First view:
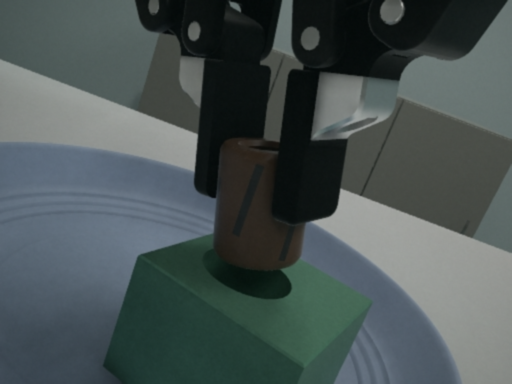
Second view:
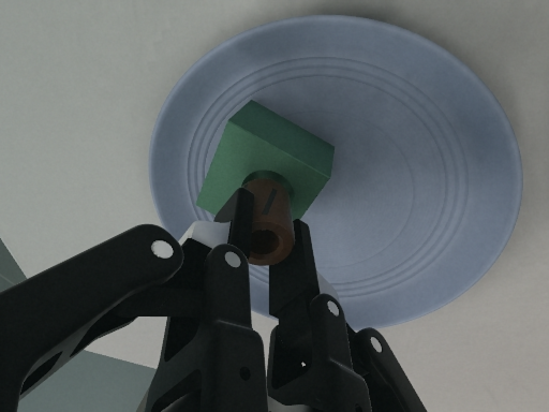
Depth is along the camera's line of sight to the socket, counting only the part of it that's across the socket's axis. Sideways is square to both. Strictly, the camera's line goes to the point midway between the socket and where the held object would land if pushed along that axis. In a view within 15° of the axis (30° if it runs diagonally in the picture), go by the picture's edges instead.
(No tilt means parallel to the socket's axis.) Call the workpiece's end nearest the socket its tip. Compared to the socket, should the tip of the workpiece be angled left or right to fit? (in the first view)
Left.
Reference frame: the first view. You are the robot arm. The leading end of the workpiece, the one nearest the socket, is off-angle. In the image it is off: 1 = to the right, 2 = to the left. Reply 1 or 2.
1
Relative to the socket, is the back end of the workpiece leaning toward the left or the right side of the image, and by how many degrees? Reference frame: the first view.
Toward the left side, 14.5 degrees
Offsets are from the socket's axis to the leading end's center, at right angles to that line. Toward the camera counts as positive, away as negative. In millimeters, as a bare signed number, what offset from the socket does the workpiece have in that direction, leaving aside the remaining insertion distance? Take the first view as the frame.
1
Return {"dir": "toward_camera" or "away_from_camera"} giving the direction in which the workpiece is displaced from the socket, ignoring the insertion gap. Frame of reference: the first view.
{"dir": "toward_camera"}
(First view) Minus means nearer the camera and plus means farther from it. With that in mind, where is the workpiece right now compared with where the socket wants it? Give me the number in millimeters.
-1 mm
